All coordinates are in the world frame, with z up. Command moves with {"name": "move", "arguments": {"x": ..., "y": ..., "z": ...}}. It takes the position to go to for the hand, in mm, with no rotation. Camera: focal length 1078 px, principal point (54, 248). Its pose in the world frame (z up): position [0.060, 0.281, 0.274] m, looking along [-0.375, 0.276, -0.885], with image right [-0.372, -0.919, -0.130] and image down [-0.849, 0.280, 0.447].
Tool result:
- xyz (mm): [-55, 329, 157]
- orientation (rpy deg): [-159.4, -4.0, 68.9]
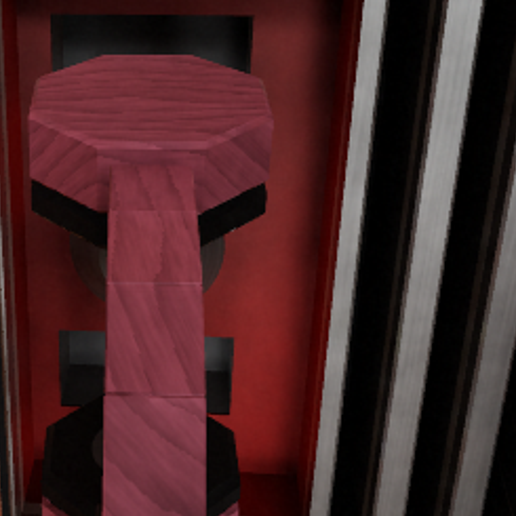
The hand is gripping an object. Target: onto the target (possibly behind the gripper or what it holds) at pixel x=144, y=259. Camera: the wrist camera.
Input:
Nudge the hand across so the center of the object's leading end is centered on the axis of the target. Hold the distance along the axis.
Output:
{"name": "move", "arguments": {"x": -57, "y": 330, "z": 157}}
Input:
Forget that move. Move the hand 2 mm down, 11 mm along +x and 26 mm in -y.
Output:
{"name": "move", "arguments": {"x": -44, "y": 303, "z": 155}}
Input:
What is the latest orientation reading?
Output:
[-159.4, -4.0, 68.9]
